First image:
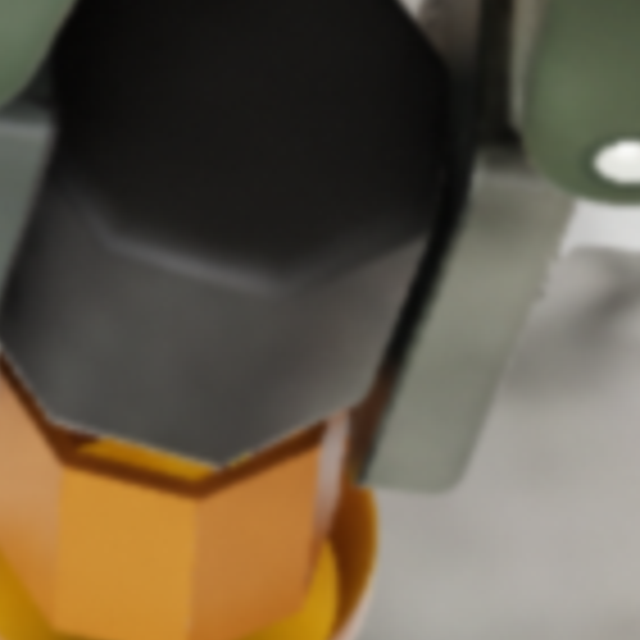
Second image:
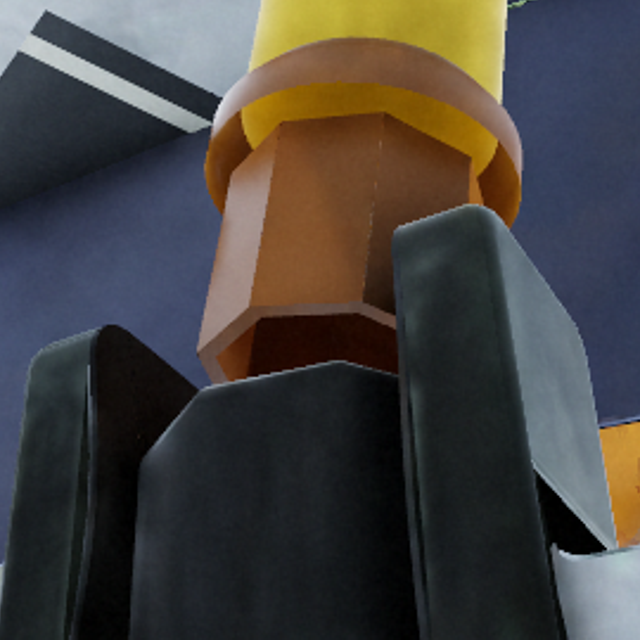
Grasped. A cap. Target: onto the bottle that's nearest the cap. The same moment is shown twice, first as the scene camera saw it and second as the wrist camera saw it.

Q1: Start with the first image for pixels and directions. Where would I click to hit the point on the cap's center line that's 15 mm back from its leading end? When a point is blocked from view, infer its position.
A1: (221, 147)

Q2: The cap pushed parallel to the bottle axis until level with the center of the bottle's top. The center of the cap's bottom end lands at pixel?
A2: (170, 344)

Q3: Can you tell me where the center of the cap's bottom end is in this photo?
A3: (175, 284)

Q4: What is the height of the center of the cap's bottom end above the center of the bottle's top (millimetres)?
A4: 6.2 mm

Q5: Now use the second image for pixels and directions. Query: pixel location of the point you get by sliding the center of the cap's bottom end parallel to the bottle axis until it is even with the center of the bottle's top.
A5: (331, 377)

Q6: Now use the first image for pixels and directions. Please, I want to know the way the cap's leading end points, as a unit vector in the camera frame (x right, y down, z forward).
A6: [-0.21, 0.50, 0.84]

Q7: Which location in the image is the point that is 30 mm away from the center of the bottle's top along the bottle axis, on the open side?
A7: (198, 45)

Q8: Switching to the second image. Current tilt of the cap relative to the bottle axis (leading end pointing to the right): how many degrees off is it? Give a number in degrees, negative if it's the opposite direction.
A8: -8

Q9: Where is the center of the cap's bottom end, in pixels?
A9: (322, 449)

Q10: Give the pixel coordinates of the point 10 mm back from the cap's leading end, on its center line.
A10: (327, 575)

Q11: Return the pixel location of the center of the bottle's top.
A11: (337, 378)

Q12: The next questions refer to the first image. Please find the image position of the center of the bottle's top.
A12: (176, 349)

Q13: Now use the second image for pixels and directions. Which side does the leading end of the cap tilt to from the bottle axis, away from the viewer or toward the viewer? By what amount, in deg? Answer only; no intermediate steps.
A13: Away, 2 degrees

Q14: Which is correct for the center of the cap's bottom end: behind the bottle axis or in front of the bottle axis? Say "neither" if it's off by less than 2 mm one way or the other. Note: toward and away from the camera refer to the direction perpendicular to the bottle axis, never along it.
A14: neither

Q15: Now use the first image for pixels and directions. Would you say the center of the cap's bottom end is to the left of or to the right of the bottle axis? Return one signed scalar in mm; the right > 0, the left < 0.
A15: -0.4

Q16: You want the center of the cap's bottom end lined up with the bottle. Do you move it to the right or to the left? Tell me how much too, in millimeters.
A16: Right, 0.4 mm
